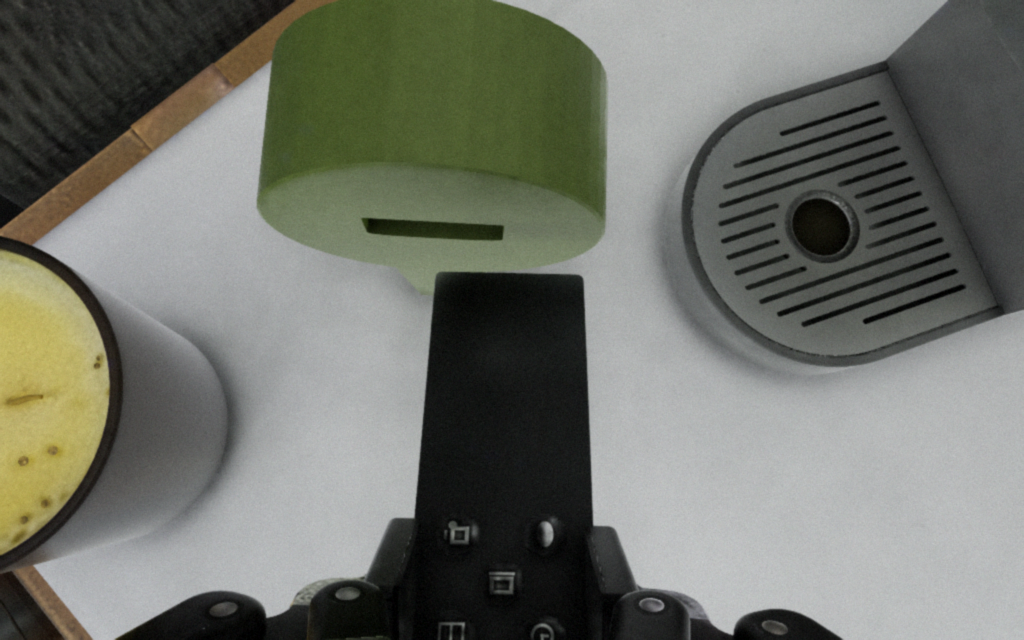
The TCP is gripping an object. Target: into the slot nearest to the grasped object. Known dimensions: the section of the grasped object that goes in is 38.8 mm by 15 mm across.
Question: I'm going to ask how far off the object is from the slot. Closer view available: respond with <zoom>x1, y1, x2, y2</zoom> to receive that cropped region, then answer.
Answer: <zoom>320, 30, 930, 640</zoom>
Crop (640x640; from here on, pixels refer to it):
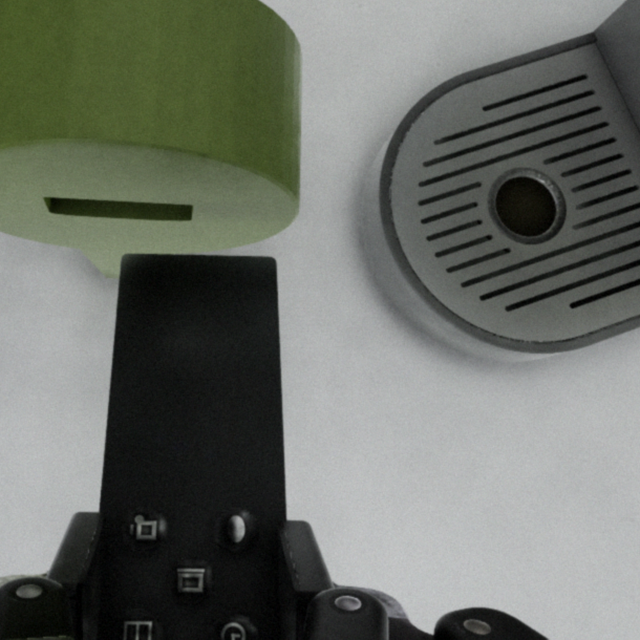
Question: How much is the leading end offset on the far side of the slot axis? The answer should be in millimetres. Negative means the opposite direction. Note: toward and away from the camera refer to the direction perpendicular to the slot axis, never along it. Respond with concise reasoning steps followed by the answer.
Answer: Leading end at [198, 270], slot at [119, 210]
Gap along the axis ≈ 18.2 mm
Pushed straight in, it lands at [201, 202]
Its miss has a component of 12.2 px closer to the camera
Scale that way ≈ 1.14 px/mm
Offset = 12.2 / 1.14 = 10.7 mm
So: -10.7
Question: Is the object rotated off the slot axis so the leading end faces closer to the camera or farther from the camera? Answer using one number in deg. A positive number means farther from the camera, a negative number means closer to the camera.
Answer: 21
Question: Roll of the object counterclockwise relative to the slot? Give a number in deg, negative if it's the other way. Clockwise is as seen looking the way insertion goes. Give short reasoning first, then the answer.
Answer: Across its leading end, its midline runs from [123, 269] to [274, 272]
Matched to the slot, that would run from [123, 266] to [273, 274]
So it's rolled about 3° counterclockwise
So: 3
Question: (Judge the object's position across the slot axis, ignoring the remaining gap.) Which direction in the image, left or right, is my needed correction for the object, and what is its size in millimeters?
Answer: Left, 21.6 mm
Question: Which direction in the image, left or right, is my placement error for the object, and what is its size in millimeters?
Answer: Right, 21.6 mm
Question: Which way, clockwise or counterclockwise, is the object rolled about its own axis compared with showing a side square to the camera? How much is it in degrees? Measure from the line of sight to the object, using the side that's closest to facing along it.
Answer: counterclockwise, 1 degree
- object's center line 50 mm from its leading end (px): [193, 454]
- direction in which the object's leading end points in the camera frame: [0.02, -0.85, 0.53]
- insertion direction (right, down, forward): [0.04, -0.98, 0.19]
